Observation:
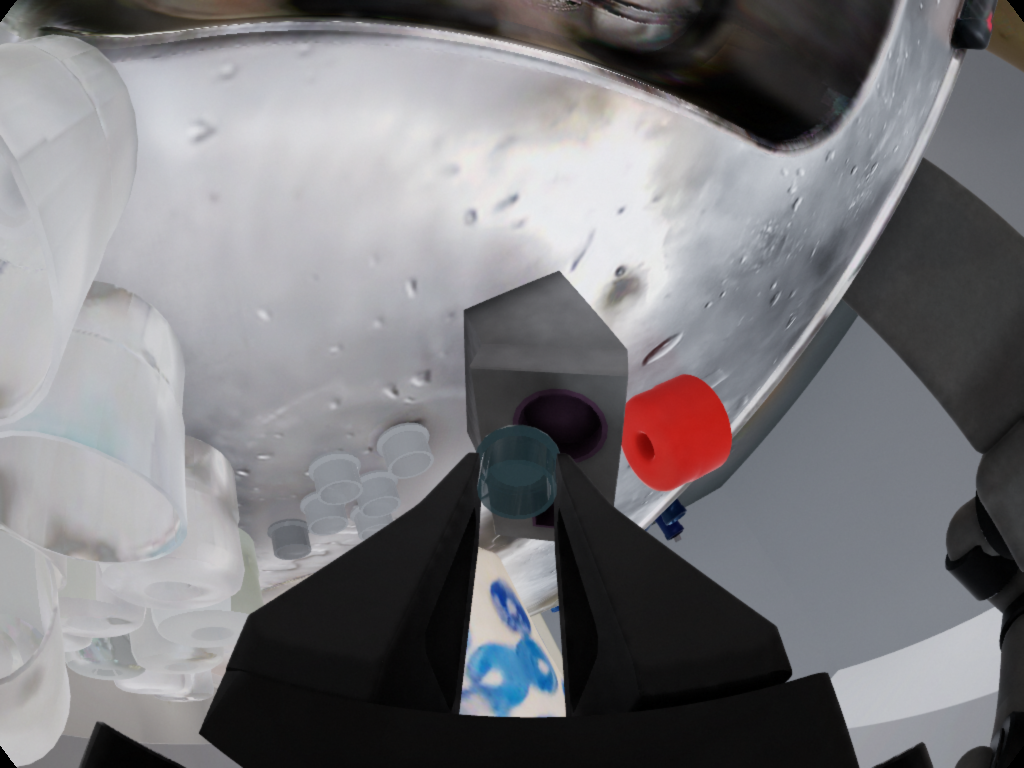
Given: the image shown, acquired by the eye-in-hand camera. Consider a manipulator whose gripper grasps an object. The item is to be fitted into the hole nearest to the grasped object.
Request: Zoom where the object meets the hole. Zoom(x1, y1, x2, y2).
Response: zoom(390, 270, 620, 500)
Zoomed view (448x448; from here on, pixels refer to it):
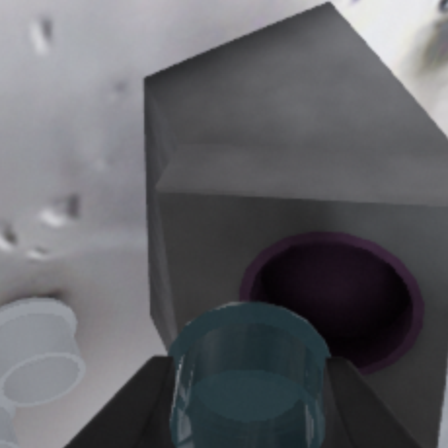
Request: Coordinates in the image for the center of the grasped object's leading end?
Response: (249, 369)
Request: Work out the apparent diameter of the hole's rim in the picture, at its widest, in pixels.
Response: 165 px
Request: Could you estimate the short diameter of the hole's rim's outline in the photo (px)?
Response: 128 px
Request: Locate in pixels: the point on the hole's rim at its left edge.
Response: (250, 289)
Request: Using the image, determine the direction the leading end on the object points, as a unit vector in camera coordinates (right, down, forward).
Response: [0.03, -0.45, 0.89]
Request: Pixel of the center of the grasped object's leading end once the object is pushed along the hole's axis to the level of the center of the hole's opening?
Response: (266, 310)
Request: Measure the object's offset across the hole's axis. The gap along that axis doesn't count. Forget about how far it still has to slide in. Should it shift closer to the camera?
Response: Yes
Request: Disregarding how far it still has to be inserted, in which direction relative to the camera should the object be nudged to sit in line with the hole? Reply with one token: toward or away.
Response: toward
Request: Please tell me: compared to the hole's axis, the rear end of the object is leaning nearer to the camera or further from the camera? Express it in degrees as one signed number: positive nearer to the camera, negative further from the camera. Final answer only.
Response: 9
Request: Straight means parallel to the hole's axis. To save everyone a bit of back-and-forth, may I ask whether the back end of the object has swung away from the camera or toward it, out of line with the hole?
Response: Toward
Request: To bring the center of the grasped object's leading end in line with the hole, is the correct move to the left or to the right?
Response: right
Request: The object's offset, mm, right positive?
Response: -9.1 mm
